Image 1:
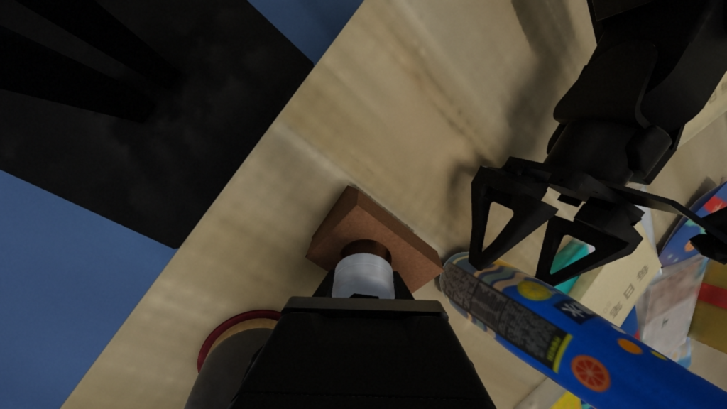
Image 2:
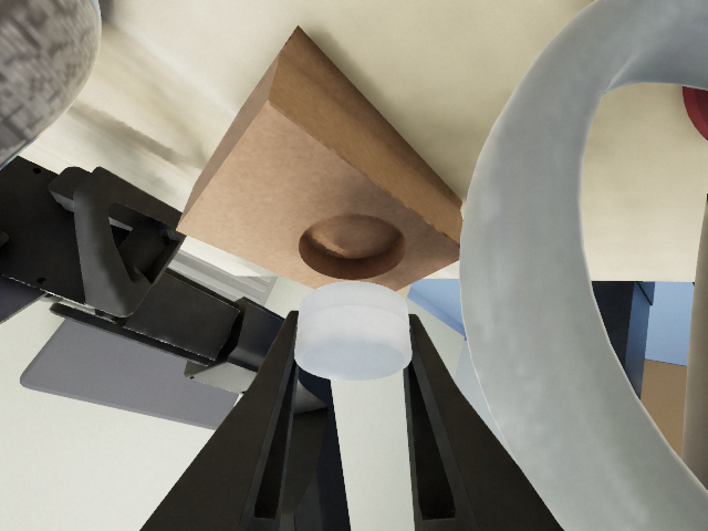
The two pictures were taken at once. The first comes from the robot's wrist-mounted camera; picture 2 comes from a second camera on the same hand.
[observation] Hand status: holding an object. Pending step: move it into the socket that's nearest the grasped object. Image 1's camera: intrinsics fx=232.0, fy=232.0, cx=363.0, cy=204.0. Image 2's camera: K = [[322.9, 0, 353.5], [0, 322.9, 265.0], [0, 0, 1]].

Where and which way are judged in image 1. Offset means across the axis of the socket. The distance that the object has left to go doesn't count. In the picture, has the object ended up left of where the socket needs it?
Yes

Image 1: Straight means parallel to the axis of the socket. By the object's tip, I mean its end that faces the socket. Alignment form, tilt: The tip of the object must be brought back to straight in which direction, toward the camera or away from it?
The tip must be brought back 3.7° away from the camera.

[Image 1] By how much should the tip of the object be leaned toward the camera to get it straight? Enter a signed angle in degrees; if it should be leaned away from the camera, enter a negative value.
-3.7°

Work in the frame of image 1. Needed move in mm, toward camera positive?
-8.1 mm

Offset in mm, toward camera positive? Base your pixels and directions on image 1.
8.1 mm
